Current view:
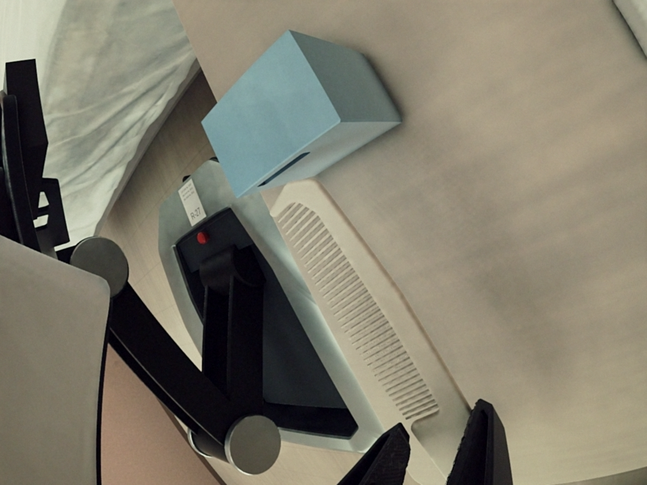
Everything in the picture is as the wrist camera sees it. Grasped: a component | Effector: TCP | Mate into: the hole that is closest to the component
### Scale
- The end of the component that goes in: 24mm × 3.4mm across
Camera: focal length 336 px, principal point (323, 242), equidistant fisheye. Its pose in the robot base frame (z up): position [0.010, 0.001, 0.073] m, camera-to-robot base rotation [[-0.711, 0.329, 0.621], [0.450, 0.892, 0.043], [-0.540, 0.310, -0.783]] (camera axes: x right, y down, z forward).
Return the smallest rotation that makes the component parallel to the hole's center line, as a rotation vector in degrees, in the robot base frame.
[1, 0, -6]
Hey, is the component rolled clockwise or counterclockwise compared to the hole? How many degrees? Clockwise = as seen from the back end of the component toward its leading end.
Clockwise, 8.9 deg
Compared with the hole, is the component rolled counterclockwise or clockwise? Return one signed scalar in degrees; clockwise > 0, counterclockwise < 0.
8.9
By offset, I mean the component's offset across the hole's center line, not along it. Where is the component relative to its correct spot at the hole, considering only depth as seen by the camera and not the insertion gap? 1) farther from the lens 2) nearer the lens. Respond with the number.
2
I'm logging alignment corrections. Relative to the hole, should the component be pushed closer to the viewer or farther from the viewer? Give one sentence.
It should be pushed farther from the viewer.
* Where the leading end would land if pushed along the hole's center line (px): (280, 168)
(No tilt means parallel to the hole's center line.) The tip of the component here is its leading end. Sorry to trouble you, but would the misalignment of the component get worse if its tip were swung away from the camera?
Yes
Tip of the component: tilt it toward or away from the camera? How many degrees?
Toward, 3.3°
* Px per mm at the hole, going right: 2.8
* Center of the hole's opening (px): (282, 170)
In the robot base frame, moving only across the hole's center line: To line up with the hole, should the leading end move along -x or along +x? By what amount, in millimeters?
+x, 2.0 mm
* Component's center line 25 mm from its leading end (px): (326, 246)
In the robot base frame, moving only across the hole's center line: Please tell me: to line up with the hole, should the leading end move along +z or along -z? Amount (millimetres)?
-z, 3.1 mm
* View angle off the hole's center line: 78.3 deg
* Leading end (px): (287, 183)
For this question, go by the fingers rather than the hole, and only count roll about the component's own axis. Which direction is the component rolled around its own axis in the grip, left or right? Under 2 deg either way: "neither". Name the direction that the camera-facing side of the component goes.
neither
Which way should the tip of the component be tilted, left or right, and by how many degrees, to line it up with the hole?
Right, 4.9 degrees
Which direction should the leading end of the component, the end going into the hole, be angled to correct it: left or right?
right
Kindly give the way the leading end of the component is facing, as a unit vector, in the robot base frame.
[0.10, -0.99, 0.01]
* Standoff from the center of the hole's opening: 5.8 mm
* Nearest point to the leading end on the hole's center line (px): (289, 184)
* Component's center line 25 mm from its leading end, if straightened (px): (320, 249)
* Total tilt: 5.9 deg
